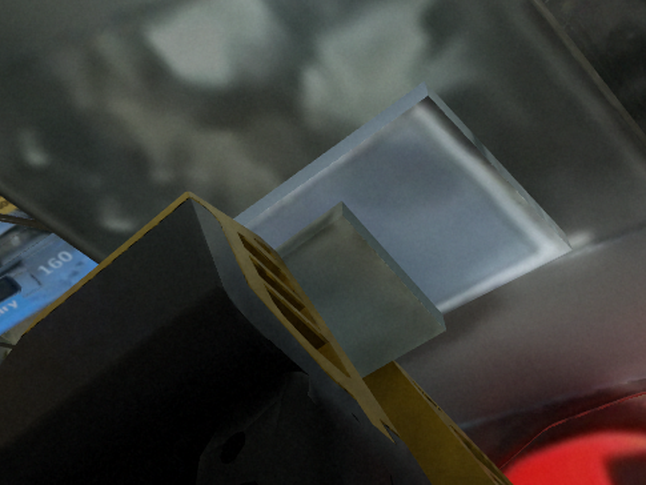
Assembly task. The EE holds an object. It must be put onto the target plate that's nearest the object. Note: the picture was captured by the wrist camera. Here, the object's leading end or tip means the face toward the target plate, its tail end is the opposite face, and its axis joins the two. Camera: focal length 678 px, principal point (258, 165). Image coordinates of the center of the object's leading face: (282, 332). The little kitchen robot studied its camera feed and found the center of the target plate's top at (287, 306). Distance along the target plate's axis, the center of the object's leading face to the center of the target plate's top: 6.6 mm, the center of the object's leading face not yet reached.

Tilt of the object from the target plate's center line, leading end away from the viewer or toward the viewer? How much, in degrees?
8 deg away

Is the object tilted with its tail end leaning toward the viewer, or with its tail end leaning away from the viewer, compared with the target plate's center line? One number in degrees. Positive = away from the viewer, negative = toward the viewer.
-8

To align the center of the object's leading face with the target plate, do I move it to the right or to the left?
right

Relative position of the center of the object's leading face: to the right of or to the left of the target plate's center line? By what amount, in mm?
0.7 mm left

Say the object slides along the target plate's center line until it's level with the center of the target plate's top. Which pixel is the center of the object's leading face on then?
(283, 306)

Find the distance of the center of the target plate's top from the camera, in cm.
14.1 cm

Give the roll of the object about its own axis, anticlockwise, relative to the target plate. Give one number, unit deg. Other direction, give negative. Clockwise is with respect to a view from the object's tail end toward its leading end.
0

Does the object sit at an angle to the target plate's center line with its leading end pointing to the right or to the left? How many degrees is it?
0 deg

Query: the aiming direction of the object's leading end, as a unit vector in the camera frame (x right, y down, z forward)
[0.07, -0.47, 0.88]
